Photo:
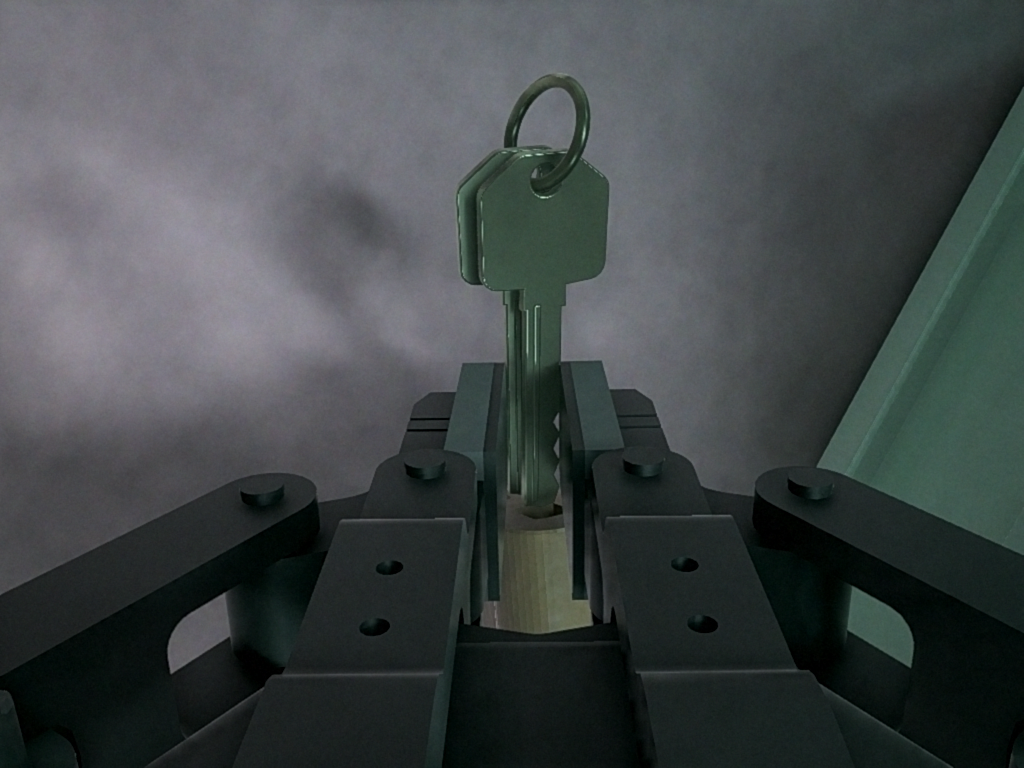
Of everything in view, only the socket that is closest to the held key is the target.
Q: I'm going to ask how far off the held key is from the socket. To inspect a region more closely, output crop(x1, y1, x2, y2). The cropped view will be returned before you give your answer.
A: crop(430, 360, 660, 590)
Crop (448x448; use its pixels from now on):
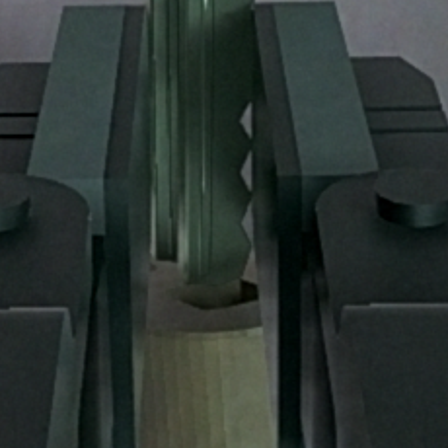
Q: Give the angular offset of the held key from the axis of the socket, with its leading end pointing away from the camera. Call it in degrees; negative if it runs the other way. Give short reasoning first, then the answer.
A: If it were straight, the held key would be seen about 71° from end-on
It's seen about 56° from end-on
Its back end leans 71 - 56 = 15° toward the camera, so its leading end points away from the camera
Answer: 15
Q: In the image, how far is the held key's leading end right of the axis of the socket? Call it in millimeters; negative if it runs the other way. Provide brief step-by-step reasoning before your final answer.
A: Leading end at (197, 271), socket at (219, 293)
Gap along the axis ≈ 2.1 mm
Pushed straight in, it lands at (199, 294)
Its miss has a component of 20.7 px left
Scale that way ≈ 11.35 px/mm
Offset = 20.7 / 11.35 = 1.8 mm
Answer: -1.8
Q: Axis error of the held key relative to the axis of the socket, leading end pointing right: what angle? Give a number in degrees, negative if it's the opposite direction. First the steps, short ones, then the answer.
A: Leading end at (197, 271)
20 mm back along its center line: (197, 70)
If it were straight, that would be at (180, 50)
The difference has a component of 15.1 px right
At about 11.84 px/mm, that's 15.1 / 11.84 = 1.3 mm
Its back end leans asin(1.3 / 20) = 4° that way, so its leading end points left
Answer: -4
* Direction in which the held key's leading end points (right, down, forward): [0.01, 0.89, 0.45]
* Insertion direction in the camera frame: [0.08, 0.97, 0.22]
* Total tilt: 15°
